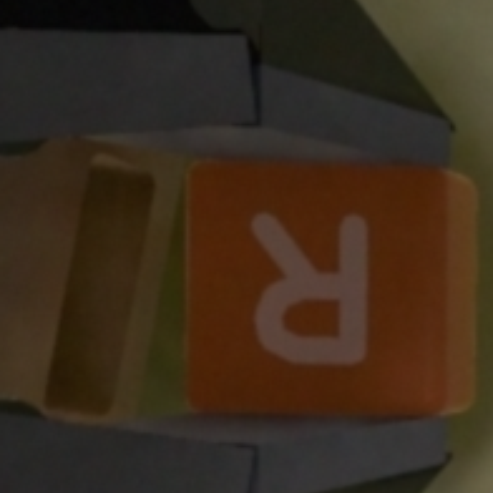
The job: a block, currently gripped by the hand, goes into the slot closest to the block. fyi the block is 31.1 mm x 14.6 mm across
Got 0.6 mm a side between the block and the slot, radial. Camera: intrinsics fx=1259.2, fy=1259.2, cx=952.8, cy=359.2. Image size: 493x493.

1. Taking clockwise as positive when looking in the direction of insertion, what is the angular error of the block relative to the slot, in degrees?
-4°

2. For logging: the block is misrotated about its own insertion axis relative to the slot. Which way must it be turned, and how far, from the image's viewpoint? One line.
clockwise 4 degrees

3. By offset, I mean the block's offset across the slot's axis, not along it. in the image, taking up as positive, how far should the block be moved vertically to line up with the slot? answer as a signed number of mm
-2 mm

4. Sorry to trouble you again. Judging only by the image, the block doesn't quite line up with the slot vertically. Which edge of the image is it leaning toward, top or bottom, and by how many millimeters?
Top, 2 mm

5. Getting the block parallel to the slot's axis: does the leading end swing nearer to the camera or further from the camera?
nearer

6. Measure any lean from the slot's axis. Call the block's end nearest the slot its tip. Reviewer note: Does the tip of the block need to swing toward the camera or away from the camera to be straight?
The tip needs to swing 4° toward the camera.

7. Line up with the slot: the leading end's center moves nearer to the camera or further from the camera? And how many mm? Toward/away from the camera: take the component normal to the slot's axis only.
0 mm

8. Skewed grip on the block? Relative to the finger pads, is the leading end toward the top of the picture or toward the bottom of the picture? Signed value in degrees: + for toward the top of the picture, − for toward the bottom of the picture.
-1

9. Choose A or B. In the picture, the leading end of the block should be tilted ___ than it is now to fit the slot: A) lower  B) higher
B

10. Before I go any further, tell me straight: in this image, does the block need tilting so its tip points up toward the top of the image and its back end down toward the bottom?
Yes
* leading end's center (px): (210, 288)
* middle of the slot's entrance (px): (102, 288)
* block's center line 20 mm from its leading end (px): (372, 291)
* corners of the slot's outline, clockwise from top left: (92, 149), (157, 175), (110, 416), (39, 415)
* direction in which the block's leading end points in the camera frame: [-1.00, -0.01, -0.06]

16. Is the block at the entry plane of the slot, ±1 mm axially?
no
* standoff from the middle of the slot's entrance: 13 mm
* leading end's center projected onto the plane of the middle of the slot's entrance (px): (103, 272)
